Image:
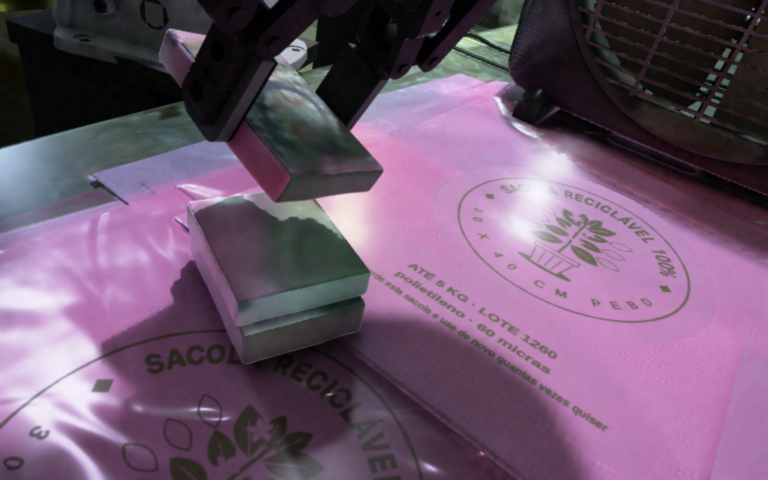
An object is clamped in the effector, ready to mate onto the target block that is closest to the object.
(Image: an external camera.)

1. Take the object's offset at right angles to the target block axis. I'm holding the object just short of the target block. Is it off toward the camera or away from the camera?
It's off away from the camera.
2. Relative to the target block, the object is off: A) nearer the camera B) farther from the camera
B
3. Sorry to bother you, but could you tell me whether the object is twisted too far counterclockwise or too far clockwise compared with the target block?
Counterclockwise
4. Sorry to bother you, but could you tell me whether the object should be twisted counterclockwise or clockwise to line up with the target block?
Clockwise
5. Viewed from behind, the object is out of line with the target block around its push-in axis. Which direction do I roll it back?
Clockwise
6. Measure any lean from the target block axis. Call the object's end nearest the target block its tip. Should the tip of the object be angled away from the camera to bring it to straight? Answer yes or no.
no
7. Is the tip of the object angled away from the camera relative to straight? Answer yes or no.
yes
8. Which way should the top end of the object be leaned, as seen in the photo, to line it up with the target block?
Left
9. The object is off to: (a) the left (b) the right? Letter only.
a
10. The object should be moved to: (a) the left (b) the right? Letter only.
b
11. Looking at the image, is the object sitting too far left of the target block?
Yes
